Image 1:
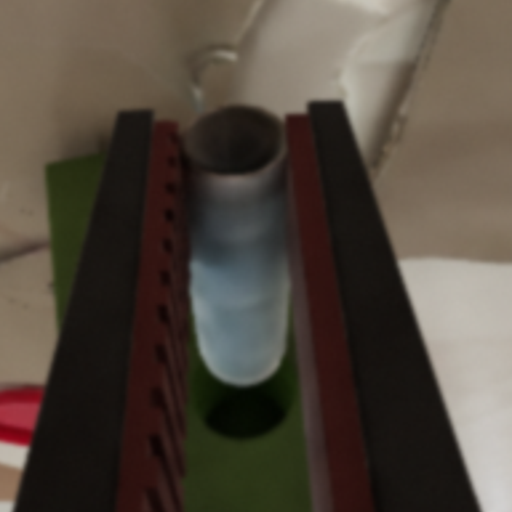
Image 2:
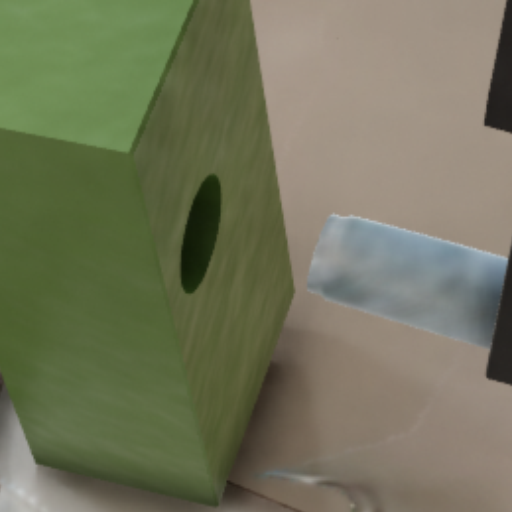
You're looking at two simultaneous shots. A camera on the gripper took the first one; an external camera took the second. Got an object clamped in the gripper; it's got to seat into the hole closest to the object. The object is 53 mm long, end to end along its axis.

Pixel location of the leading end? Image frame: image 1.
(243, 351)
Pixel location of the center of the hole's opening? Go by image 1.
(243, 386)
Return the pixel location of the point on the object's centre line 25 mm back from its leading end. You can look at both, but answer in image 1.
(240, 270)
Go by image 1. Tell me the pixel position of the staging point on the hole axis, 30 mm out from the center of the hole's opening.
(240, 322)
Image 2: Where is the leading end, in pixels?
(317, 251)
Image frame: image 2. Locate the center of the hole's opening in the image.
(201, 234)
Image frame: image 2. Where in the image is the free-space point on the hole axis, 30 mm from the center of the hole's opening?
(364, 267)
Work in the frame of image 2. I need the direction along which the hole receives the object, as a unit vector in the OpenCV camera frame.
[-0.94, -0.19, 0.28]
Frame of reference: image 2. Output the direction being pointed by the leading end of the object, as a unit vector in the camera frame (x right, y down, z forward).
[-0.94, -0.27, 0.21]
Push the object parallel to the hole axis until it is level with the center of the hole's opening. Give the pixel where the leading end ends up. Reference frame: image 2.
(200, 228)
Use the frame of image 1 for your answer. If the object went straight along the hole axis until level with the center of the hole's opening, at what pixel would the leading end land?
(245, 394)
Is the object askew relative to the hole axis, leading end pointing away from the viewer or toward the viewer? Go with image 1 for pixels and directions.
Toward
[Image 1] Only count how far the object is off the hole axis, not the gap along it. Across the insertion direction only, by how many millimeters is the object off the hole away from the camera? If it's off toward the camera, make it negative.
-2 mm
